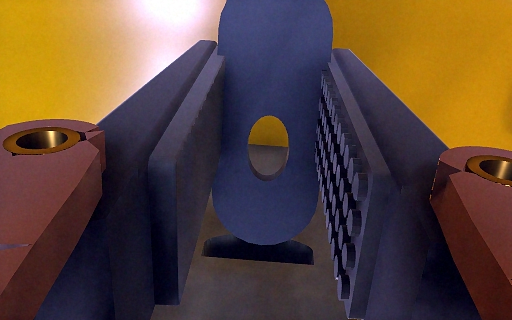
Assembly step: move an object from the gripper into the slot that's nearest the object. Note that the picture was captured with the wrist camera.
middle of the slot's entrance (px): x=258, y=246
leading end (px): x=261, y=240
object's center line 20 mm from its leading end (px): x=267, y=153
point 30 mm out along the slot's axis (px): x=266, y=139
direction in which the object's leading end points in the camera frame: [-0.06, 0.98, 0.18]
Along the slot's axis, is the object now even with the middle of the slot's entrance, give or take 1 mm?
no
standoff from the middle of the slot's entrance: 9.1 mm
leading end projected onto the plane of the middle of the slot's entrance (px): x=259, y=271
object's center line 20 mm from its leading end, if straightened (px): x=267, y=162
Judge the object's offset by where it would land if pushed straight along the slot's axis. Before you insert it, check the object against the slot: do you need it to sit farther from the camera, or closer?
Farther
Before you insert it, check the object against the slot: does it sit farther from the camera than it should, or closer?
Closer
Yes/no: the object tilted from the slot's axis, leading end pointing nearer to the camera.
yes
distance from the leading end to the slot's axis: 9.4 mm
